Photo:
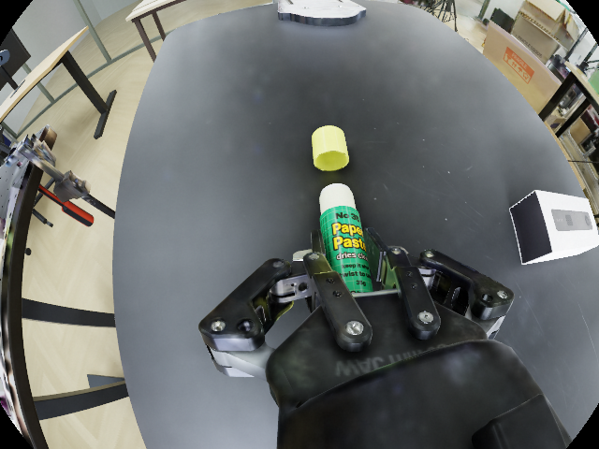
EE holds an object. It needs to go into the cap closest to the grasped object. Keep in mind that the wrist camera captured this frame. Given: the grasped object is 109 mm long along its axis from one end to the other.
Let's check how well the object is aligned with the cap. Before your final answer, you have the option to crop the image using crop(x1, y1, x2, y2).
crop(260, 80, 500, 320)
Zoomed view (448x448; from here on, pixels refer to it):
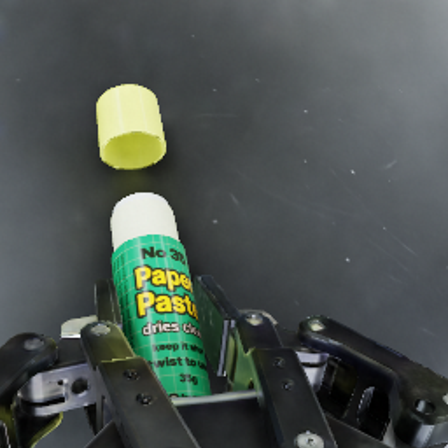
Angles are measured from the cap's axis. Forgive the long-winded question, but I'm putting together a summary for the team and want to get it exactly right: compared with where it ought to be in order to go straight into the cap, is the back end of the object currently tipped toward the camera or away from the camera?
Toward
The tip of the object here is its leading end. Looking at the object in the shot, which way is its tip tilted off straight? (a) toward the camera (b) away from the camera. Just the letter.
b
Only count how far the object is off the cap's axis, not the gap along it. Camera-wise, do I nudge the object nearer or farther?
nearer
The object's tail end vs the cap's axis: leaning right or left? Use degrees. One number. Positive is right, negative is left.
2
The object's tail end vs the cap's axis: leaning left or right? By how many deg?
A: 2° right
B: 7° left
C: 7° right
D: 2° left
A
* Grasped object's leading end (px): (141, 211)
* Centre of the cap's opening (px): (133, 151)
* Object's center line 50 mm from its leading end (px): (156, 313)
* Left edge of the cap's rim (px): (103, 155)
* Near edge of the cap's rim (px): (130, 133)
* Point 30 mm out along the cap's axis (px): (140, 208)
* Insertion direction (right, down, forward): [-0.04, -0.93, 0.36]
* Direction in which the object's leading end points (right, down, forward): [-0.03, -0.82, 0.56]
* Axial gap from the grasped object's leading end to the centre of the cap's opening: 29.4 mm
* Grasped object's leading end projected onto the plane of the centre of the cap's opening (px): (134, 156)
